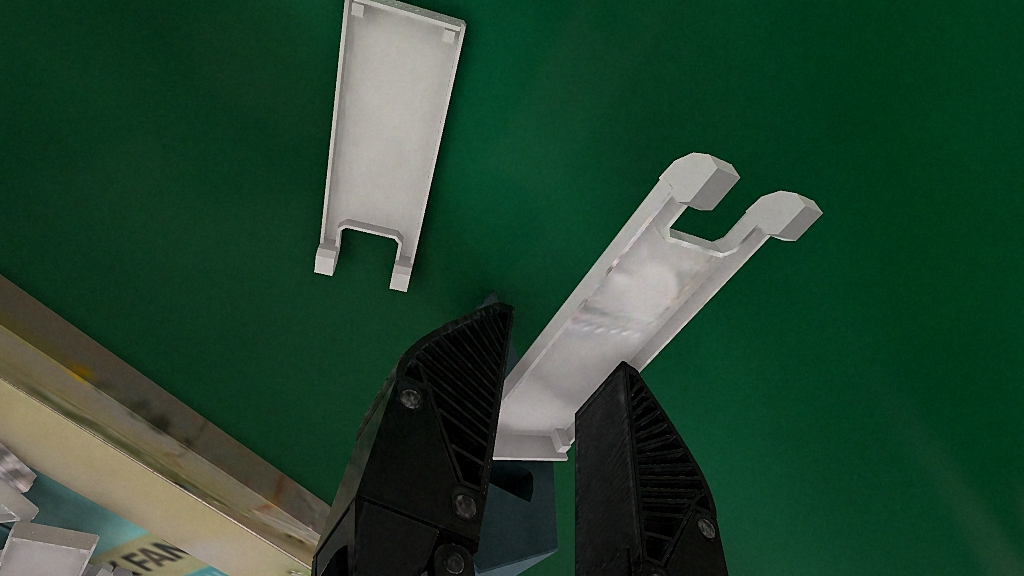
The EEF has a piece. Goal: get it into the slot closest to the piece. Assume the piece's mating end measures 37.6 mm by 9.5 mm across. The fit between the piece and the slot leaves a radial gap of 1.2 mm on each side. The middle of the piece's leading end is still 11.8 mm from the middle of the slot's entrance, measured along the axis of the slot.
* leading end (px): [517, 446]
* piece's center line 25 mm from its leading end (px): [559, 398]
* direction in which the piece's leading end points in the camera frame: [-0.48, 0.70, 0.53]
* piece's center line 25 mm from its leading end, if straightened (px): [572, 405]
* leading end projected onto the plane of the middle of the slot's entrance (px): [494, 464]

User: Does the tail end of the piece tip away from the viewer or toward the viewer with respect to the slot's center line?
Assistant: toward

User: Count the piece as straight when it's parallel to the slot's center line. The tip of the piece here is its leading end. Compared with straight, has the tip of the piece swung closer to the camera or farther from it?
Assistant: farther

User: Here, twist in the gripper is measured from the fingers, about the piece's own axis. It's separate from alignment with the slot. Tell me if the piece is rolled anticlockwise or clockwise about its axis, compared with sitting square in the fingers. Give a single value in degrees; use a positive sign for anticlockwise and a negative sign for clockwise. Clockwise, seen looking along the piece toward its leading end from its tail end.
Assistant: +24

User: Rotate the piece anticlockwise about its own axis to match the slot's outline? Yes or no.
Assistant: no

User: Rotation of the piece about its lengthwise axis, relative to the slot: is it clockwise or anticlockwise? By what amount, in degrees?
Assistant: 19 degrees anticlockwise

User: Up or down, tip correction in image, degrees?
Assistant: Up 9°

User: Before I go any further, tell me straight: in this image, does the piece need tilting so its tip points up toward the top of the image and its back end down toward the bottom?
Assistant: Yes

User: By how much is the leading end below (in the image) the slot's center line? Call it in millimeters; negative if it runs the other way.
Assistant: +2

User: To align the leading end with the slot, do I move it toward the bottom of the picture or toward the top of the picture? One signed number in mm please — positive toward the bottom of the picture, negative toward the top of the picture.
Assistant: -2

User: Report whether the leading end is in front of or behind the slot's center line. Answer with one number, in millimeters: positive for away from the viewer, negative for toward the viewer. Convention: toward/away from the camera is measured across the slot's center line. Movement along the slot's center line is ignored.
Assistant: +3
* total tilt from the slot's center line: 11 degrees
